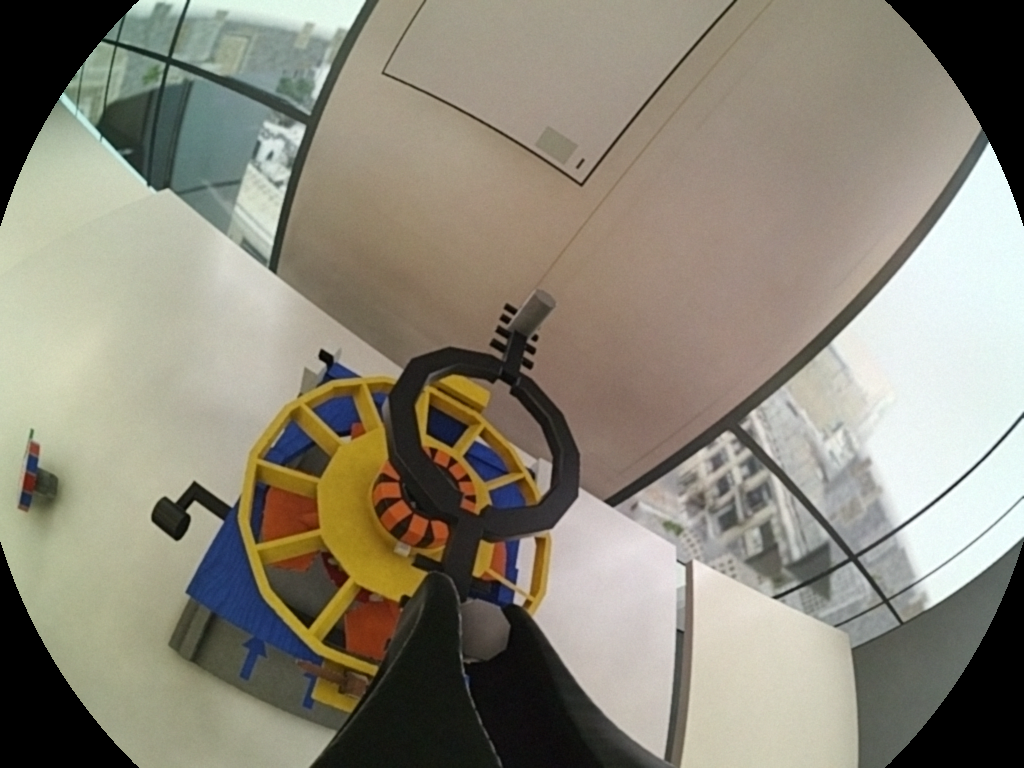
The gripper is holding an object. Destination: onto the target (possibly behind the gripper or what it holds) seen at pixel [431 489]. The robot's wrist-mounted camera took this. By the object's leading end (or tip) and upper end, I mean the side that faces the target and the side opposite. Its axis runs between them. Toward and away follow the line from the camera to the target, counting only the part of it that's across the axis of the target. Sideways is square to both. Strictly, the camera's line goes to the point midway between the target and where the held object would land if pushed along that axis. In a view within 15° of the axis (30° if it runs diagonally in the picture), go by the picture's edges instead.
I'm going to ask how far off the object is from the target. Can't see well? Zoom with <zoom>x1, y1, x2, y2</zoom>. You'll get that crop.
<zoom>170, 168, 770, 768</zoom>
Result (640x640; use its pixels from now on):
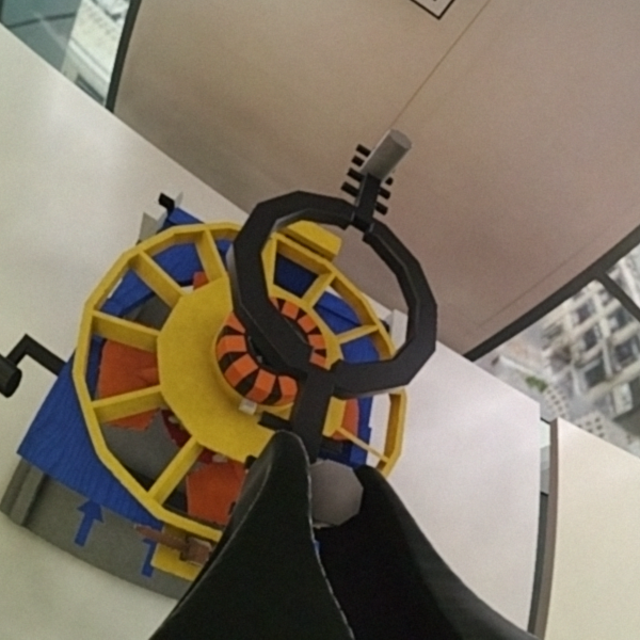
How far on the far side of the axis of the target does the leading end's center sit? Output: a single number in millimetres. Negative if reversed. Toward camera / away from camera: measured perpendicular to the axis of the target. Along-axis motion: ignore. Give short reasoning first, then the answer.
Leading end at (337, 290), target at (278, 342)
Gap along the axis ≈ 78.9 mm
Pushed straight on, it lands at (266, 365)
Its miss has a component of 24.5 px nearer to the camera
Scale that way ≈ 1.53 px/mm
Offset = 24.5 / 1.53 = 16.0 mm
Final answer: -16.0
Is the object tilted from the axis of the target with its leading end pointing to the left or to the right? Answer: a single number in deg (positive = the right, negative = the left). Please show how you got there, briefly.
Leading end at (337, 290)
30 mm back along its center line: (380, 244)
If it were straight, that would be at (380, 244)
The difference has a component of 0.5 px to the right
At about 2.98 px/mm, that's 0.5 / 2.98 = 0.2 mm
Its upper end leans asin(0.2 / 30) = 0° that way
Final answer: 0
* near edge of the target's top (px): (245, 378)
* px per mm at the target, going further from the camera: 1.5
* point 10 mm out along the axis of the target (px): (285, 335)
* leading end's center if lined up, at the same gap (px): (349, 264)
